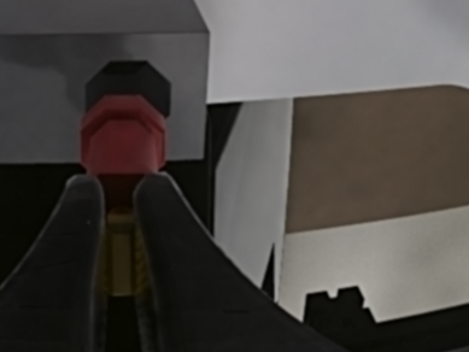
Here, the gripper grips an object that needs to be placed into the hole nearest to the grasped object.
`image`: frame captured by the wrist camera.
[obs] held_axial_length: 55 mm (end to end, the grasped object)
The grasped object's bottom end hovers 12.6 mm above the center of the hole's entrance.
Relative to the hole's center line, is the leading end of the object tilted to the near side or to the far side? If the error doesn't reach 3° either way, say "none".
far side
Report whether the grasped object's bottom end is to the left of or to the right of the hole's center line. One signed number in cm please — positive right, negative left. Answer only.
-0.22
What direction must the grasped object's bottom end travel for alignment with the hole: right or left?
right
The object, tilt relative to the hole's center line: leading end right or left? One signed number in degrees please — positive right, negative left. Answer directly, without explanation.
3
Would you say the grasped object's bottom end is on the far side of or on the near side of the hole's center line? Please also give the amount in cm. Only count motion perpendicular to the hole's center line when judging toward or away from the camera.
0.17 cm to the far side
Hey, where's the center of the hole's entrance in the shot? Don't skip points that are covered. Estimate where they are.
(128,100)
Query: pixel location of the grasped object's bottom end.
(123,131)
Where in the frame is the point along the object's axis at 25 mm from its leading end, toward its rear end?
(122,180)
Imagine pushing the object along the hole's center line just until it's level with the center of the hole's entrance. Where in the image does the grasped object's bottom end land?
(120,107)
